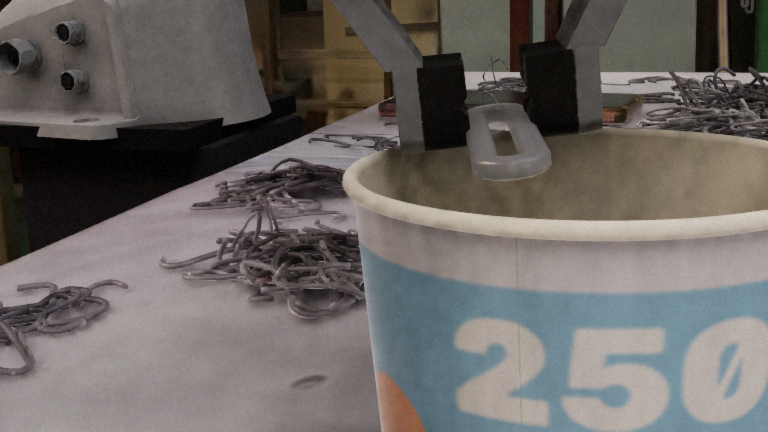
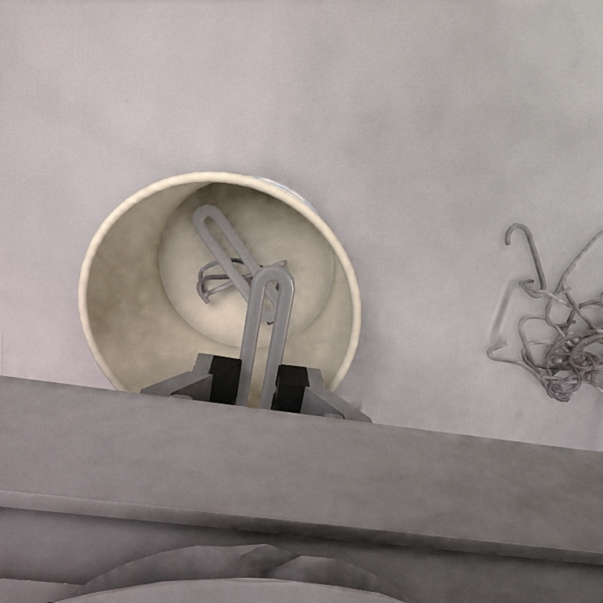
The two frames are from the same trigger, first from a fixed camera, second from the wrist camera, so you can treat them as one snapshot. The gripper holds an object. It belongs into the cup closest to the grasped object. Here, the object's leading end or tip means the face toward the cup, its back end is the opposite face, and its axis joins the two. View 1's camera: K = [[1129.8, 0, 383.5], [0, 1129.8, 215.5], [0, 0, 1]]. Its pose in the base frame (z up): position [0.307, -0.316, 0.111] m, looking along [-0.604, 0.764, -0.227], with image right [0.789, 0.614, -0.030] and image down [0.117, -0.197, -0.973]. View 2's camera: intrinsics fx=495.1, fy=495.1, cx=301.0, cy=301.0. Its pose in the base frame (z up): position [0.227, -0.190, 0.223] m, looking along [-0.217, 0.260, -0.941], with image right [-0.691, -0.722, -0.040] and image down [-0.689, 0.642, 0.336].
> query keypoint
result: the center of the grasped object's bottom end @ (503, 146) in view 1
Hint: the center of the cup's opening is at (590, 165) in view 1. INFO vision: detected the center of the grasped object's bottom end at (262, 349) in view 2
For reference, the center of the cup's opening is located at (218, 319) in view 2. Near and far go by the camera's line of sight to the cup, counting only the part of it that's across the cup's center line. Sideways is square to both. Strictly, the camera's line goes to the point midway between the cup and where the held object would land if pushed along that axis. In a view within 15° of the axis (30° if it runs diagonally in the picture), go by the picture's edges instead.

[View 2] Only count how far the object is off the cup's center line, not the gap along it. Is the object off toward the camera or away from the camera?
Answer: away from the camera
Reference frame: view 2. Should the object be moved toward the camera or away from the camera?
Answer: toward the camera
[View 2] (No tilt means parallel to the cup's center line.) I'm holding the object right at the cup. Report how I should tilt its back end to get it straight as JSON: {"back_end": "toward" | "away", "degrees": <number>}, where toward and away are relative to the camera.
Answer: {"back_end": "away", "degrees": 3}
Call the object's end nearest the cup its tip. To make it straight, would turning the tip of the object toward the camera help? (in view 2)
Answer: Yes
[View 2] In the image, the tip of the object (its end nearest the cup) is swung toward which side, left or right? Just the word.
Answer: left
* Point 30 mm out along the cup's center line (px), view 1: (592, 7)
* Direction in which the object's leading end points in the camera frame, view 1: [0.12, 0.96, 0.25]
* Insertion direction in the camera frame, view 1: [0.03, 0.97, 0.23]
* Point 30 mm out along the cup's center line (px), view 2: (197, 358)
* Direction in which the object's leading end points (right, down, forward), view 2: [-0.06, -0.32, 0.95]
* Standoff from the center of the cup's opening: 3 mm
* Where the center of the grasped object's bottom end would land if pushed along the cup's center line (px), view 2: (263, 345)
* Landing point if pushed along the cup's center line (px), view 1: (503, 161)
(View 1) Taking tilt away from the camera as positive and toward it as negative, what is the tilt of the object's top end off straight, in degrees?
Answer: -2°
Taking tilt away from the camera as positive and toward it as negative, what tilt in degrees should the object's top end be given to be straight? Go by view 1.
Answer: +2°
